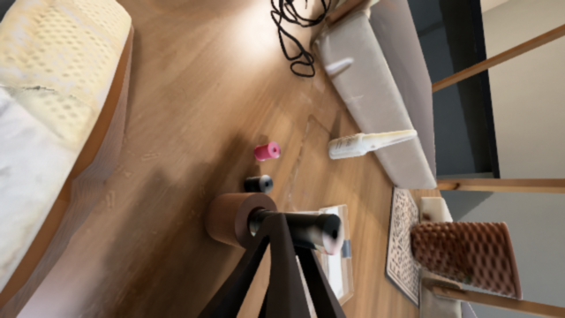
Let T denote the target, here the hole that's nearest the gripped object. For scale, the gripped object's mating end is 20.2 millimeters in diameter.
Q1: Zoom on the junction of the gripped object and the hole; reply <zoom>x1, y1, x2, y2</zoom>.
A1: <zoom>230, 168, 380, 318</zoom>
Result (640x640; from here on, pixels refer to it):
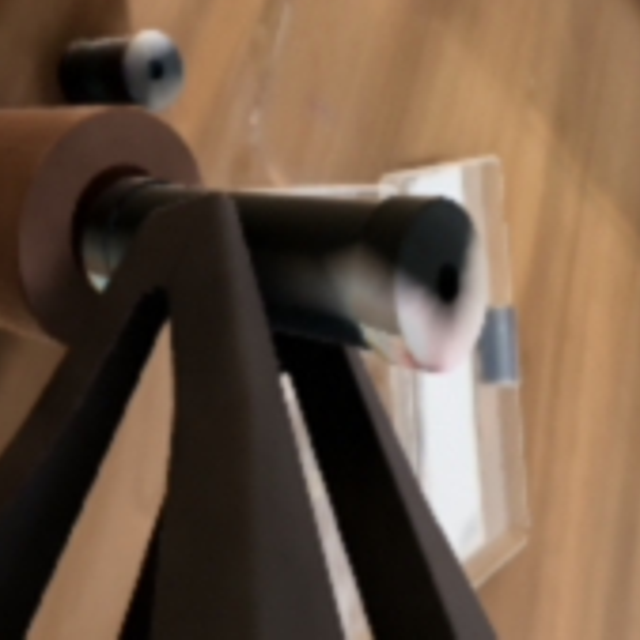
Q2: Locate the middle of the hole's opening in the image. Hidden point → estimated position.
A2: (121, 226)
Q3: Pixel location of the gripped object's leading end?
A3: (128, 238)
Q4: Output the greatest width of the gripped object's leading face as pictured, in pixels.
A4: 123
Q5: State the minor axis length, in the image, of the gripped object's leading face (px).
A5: 91
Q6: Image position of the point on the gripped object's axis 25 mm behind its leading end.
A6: (231, 252)
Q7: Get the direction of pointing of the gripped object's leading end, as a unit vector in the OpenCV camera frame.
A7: [-0.70, 0.14, 0.70]
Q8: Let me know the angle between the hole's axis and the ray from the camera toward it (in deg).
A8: 39
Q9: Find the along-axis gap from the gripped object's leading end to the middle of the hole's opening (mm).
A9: 2.8
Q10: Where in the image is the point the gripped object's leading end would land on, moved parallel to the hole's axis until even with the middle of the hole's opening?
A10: (118, 236)
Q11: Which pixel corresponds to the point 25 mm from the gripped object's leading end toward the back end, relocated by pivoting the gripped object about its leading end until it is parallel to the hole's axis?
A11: (231, 253)
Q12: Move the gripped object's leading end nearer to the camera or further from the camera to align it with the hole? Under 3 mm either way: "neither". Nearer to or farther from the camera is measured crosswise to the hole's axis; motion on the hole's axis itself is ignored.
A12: neither
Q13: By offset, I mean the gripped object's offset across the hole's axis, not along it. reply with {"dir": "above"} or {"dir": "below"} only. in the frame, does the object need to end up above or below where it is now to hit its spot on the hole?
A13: {"dir": "above"}
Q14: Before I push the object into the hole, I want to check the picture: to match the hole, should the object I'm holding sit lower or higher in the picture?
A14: higher
